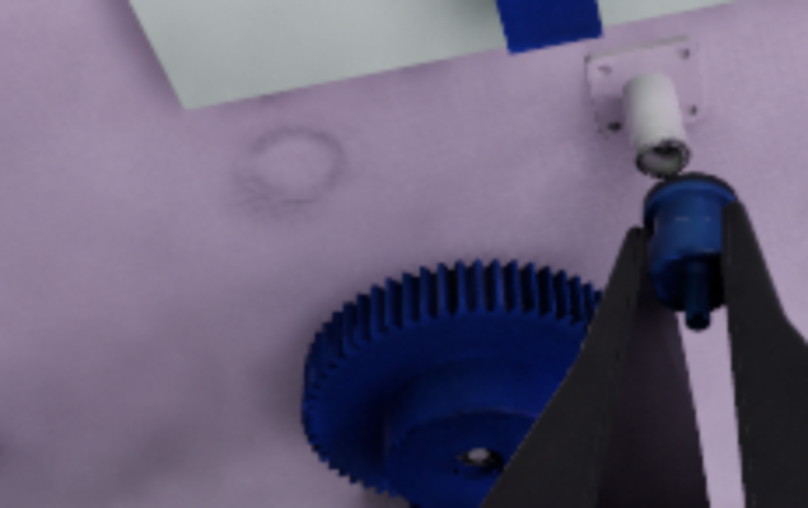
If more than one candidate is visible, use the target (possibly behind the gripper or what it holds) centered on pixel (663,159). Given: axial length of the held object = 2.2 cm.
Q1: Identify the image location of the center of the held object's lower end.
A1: x=690, y=206
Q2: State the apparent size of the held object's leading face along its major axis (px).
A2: 98 px
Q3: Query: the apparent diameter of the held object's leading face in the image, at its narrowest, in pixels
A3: 71 px
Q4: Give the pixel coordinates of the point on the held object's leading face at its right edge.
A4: x=739, y=199
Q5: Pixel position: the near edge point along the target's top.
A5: x=658, y=140
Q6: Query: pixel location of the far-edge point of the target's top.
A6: x=668, y=178
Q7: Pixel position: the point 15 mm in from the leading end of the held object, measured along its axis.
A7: x=695, y=284
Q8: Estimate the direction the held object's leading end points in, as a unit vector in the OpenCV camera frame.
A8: [0.01, -0.58, 0.82]
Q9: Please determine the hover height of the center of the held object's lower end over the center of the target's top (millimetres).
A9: 6.5 mm
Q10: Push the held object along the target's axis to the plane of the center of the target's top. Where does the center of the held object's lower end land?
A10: x=683, y=173
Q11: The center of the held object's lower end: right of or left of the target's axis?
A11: Right
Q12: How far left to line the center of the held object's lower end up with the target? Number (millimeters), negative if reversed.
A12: 2.3
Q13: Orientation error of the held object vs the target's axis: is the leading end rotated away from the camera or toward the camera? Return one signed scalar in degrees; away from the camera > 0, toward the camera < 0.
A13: 5.4
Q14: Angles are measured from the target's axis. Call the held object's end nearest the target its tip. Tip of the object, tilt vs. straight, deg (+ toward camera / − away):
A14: -5.4°
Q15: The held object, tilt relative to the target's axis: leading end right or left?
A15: Right
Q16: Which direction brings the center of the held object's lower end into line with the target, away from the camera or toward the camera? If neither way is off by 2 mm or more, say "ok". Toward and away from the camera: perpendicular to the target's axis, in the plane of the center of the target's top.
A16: Toward
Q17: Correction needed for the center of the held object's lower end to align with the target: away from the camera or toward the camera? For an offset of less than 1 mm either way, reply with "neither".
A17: Toward
